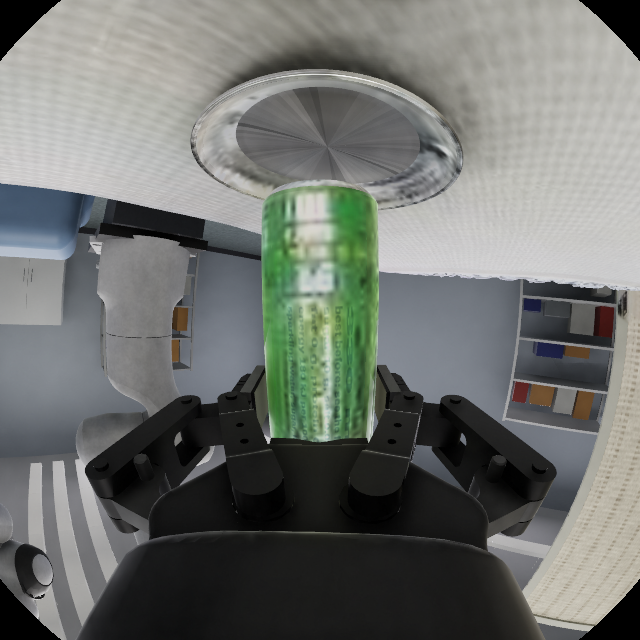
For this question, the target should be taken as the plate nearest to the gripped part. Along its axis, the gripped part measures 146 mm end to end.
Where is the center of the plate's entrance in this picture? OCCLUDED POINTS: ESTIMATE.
[325, 168]
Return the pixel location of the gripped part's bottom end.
[319, 195]
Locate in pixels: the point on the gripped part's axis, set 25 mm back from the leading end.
[320, 243]
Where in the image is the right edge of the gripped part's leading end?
[369, 196]
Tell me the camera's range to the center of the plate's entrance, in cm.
15.1 cm
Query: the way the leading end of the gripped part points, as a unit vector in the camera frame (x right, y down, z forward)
[-0.01, -0.99, -0.15]
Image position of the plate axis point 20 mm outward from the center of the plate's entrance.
[321, 203]
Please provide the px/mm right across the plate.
2.0
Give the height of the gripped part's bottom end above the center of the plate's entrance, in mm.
15
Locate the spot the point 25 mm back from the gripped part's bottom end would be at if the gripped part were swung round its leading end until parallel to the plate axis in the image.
[315, 242]
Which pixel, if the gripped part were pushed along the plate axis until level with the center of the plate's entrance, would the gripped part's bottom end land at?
[322, 168]
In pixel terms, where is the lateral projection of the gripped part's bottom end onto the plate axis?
[322, 194]
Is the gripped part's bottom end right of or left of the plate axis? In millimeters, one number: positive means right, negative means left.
-1
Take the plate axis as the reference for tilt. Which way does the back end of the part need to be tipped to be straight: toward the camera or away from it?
The back end needs to be tipped toward the camera.
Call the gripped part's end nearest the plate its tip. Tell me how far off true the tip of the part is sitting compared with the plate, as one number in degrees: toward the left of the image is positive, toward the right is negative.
5°
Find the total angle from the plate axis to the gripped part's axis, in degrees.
8
